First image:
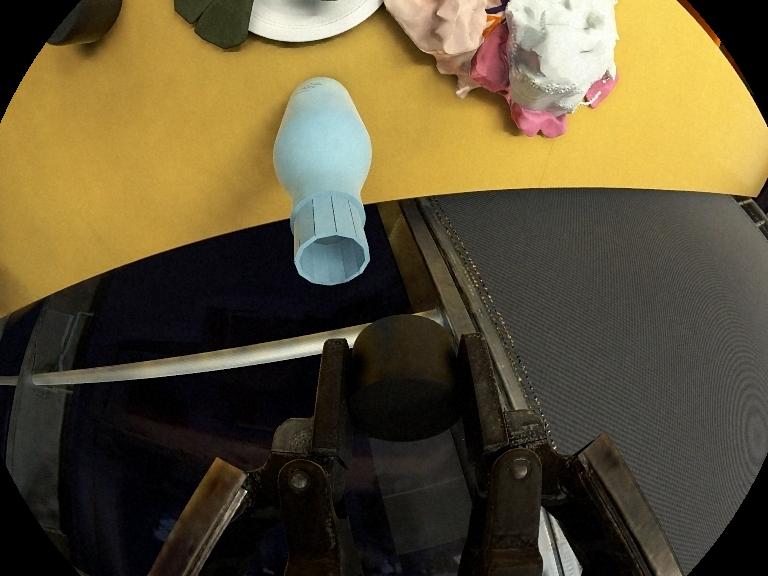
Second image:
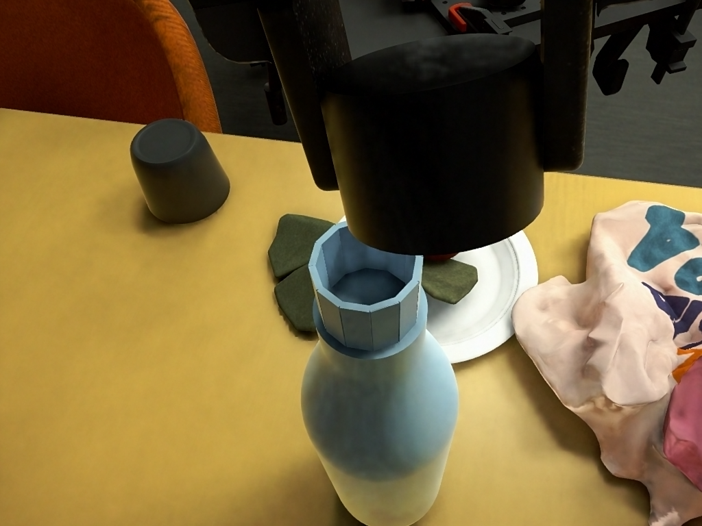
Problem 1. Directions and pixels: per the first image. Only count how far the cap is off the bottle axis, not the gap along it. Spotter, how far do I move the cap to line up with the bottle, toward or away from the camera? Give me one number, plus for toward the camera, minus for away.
+12.2 mm
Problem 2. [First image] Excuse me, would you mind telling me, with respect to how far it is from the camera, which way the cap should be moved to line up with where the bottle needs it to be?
Nearer the camera
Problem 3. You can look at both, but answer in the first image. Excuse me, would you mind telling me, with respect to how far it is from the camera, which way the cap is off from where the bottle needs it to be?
Too far from the camera
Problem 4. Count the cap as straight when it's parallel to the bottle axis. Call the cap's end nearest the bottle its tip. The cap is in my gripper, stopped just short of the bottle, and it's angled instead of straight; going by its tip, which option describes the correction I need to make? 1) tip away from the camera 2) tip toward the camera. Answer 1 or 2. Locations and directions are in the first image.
2
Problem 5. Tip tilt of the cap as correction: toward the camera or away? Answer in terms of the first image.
As correction, the tip should be tilted 23° toward the camera.
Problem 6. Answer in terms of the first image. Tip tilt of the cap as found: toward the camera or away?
As found, the tip is tilted 23° away from the camera.
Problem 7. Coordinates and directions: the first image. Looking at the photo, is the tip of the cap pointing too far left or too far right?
It's pointing too far right.
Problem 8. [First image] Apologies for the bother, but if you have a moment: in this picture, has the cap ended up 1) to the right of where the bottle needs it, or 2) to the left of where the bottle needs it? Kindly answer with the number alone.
1
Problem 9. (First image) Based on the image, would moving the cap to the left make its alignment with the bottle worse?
No
